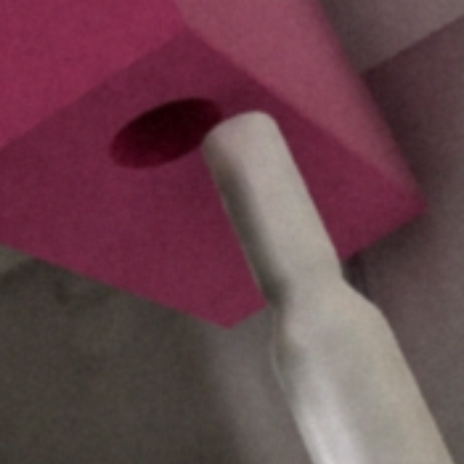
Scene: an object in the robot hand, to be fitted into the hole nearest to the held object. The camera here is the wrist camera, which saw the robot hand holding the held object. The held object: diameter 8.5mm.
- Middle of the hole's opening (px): (166, 134)
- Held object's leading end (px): (236, 132)
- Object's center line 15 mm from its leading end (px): (312, 303)
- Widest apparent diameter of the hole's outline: 121 px
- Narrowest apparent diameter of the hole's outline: 56 px
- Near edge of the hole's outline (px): (153, 107)
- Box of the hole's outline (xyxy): [109, 98, 222, 168]
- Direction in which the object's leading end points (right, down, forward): [-0.38, -0.76, 0.53]
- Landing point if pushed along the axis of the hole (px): (224, 106)
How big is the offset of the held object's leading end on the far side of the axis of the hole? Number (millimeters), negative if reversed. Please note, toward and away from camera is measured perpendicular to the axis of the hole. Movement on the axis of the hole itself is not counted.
-0.2
